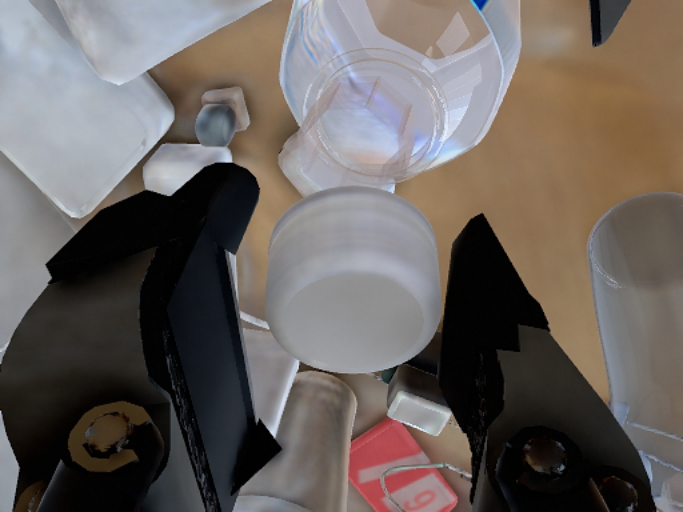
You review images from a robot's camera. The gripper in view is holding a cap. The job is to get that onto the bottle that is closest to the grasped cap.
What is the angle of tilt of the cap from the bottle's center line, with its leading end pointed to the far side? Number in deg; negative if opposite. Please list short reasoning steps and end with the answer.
Leading end at (352, 250)
10 mm back along its center line: (353, 290)
If it were straight, that would be at (341, 284)
The difference has a component of 2.3 px to the far side
At about 4.51 px/mm, that's 2.3 / 4.51 = 0.5 mm
Its rear end leans asin(0.5 / 10) = 3° that way, so its leading end points to the near side
Answer: -3
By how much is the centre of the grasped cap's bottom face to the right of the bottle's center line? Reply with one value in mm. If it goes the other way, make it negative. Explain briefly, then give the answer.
Leading end at (352, 250), bottle at (351, 153)
Gap along the axis ≈ 30.6 mm
Pushed straight on, it lands at (380, 166)
Its miss has a component of 31.3 px right
Scale that way ≈ 4.73 px/mm
Offset = 31.3 / 4.73 = 6.6 mm
Answer: +6.6
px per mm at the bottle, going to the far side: 4.1
